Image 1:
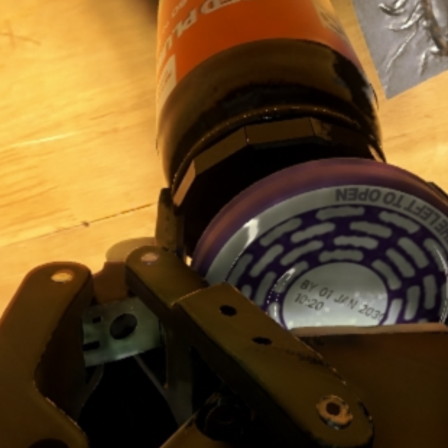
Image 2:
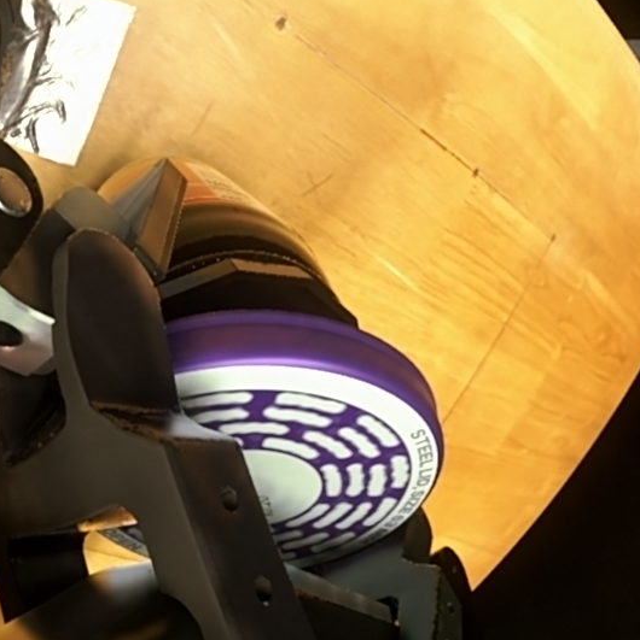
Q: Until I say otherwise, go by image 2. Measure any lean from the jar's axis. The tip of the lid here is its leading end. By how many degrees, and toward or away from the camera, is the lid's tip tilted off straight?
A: 7.2 degrees, toward the camera.
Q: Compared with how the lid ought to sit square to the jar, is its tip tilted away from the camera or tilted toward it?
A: Toward it
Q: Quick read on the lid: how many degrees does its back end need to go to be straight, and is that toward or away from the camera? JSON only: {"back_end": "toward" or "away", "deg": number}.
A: {"back_end": "toward", "deg": 7.2}
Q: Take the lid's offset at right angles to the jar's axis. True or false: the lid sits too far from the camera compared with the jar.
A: False
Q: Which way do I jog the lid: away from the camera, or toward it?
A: away
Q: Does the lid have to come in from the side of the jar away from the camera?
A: No
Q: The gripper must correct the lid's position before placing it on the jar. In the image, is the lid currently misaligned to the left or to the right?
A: To the left
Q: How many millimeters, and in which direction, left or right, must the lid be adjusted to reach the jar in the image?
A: 3.7 mm, right
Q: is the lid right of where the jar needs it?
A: no
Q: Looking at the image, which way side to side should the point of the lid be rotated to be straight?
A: Left
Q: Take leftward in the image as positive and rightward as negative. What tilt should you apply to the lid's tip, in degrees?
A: 17.8°
